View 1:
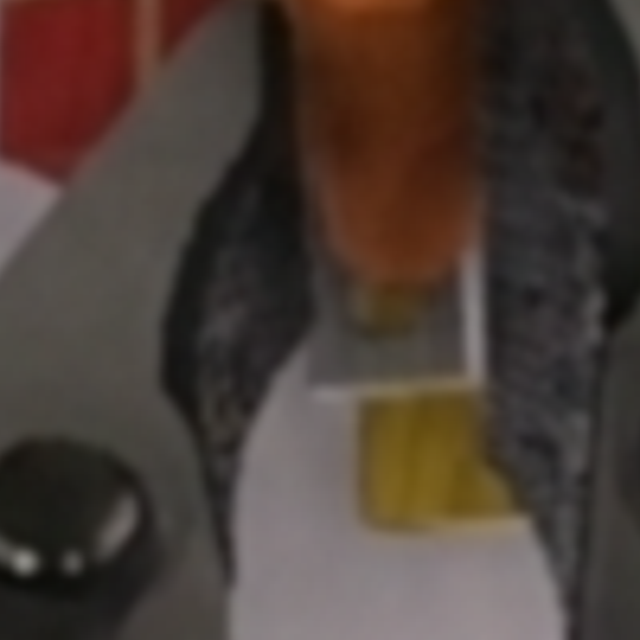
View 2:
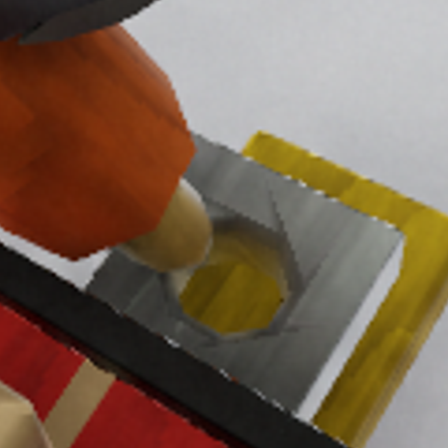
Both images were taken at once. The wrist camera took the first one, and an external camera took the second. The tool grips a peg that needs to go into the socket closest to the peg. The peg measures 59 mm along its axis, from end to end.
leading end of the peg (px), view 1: (410, 285)
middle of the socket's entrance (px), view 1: (383, 291)
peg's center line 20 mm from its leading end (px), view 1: (402, 190)
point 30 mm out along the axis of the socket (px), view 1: (268, 220)
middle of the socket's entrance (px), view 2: (229, 276)
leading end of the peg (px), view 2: (187, 248)
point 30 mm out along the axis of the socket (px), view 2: (207, 48)
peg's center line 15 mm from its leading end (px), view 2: (93, 162)
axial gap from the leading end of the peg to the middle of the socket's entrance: 1.2 mm
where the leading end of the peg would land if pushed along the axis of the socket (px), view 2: (188, 254)
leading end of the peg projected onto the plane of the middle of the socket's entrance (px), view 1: (414, 287)

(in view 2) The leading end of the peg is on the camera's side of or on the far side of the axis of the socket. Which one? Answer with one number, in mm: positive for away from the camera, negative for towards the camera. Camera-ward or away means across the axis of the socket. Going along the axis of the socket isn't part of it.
1.7

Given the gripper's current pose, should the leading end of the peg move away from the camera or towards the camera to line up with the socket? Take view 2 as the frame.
towards

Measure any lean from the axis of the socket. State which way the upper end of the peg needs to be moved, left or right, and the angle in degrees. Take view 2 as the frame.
Right, 18.9 degrees

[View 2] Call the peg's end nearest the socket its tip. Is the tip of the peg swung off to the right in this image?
Yes.
